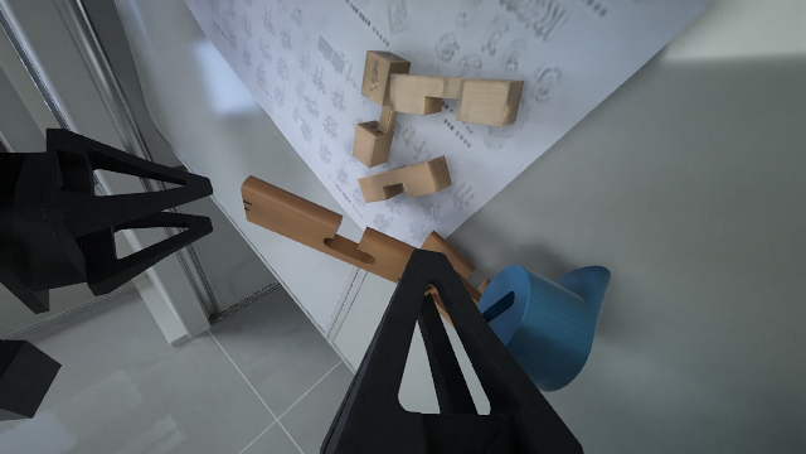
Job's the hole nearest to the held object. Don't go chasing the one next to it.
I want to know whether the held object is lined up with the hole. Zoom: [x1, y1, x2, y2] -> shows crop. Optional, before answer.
[320, 34, 740, 454]
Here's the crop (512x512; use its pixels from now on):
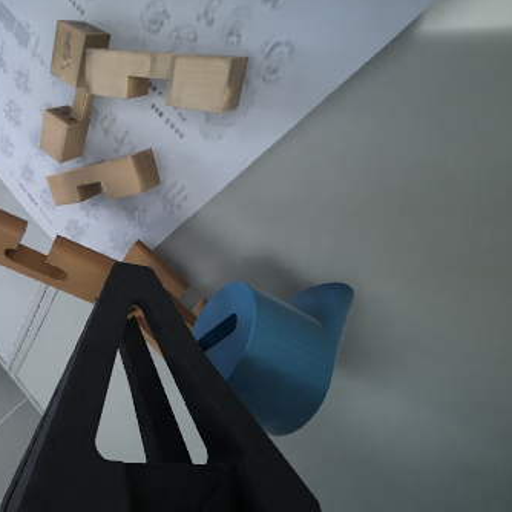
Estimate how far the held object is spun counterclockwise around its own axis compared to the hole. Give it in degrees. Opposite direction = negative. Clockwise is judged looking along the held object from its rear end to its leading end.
-8
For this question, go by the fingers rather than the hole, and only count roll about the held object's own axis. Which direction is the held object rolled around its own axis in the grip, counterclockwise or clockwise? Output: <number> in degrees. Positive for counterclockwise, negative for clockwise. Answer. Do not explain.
-2
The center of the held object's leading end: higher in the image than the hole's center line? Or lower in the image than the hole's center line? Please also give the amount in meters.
Lower, 0.0003 m
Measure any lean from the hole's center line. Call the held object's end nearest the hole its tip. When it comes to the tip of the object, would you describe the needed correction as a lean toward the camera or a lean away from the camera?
Toward
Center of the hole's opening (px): (214,336)
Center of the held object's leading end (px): (142,299)
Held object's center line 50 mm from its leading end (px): (23,248)
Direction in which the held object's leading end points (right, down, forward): [0.91, 0.40, 0.11]
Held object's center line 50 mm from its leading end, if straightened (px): (27,241)
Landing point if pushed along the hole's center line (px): (214,336)
